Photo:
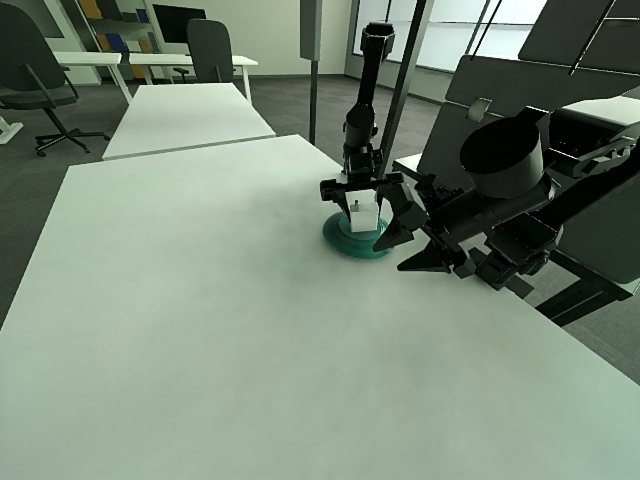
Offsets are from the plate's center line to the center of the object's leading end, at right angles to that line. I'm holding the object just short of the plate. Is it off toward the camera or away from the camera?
It's off toward the camera.

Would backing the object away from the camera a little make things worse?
No

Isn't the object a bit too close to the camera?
Yes

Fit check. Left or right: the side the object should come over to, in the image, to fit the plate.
Left

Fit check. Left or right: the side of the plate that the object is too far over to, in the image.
Right

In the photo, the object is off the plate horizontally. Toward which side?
The right side

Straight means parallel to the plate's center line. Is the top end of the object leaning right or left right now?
Left

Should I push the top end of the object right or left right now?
Right

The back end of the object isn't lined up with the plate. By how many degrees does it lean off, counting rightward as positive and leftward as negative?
-8.7°

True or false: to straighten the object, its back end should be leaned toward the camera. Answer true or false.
false

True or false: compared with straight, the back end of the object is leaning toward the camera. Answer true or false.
true

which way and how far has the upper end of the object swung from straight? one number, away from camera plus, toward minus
-6.6°
